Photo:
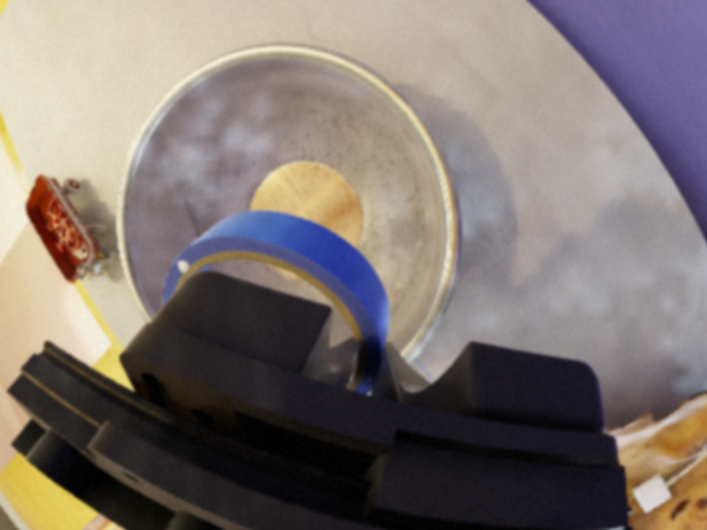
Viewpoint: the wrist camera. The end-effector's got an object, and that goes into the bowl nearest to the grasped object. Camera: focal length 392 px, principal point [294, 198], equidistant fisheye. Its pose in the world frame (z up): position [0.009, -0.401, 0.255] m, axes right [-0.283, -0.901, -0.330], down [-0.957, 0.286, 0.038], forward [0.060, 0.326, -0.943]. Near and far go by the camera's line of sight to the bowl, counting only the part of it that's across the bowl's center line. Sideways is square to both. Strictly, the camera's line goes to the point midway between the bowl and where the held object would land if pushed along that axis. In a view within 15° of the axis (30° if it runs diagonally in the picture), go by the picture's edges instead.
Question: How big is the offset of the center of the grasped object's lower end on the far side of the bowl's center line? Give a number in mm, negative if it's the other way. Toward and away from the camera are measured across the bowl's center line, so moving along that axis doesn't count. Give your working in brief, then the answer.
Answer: Leading end at [281, 310], bowl at [259, 236]
Gap along the axis ≈ 23.6 mm
Pushed straight in, it lands at [298, 296]
Its miss has a component of 5.8 px closer to the camera
Scale that way ≈ 1.82 px/mm
Offset = 5.8 / 1.82 = 3.2 mm
=> -3.2
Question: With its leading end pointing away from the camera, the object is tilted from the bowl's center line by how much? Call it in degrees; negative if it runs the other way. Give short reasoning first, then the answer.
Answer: Leading end at [281, 310]
10 mm back along its center line: [273, 323]
If it were straight, that would be at [272, 317]
The difference has a component of 3.2 px farther from the camera
At about 2.07 px/mm, that's 3.2 / 2.07 = 1.5 mm
Its back end leans asin(1.5 / 10) = 9° that way, so its leading end points closer to the camera
=> -9
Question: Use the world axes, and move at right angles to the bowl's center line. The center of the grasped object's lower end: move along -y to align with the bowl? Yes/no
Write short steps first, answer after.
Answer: Move down in the image ≈ -35.9 mm, along [-0.97, -0.23, 0.00]
Move farther from the camera ≈ 3.2 mm, along [-0.23, 0.97, 0.00]
y: -35.9 × -0.23 + 3.2 × 0.97 = 11.4 mm
=> no
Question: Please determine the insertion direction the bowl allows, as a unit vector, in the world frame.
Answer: [0.00, 0.00, -1.00]
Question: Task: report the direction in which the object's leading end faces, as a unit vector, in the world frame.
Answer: [0.28, -0.10, -0.95]
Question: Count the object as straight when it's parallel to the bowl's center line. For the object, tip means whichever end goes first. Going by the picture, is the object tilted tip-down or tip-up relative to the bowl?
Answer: tip-up
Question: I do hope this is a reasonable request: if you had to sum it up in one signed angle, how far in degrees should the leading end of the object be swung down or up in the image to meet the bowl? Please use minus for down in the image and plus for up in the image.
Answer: -15°
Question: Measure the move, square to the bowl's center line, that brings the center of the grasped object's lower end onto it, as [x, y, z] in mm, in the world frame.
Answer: [34.2, 11.2, 0.0]
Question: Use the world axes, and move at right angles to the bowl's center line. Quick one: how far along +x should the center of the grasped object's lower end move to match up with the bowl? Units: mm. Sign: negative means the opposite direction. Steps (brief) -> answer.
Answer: Move down in the image ≈ -35.9 mm, along [-0.97, -0.23, 0.00]
Move farther from the camera ≈ 3.2 mm, along [-0.23, 0.97, 0.00]
x: -35.9 × -0.97 + 3.2 × -0.23 = 34.1 mm
=> 34.1
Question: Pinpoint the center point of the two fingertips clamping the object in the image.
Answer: [370, 345]
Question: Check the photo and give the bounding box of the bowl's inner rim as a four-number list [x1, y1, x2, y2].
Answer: [124, 54, 450, 401]
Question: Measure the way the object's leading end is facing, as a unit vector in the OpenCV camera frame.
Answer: [0.32, -0.33, 0.89]
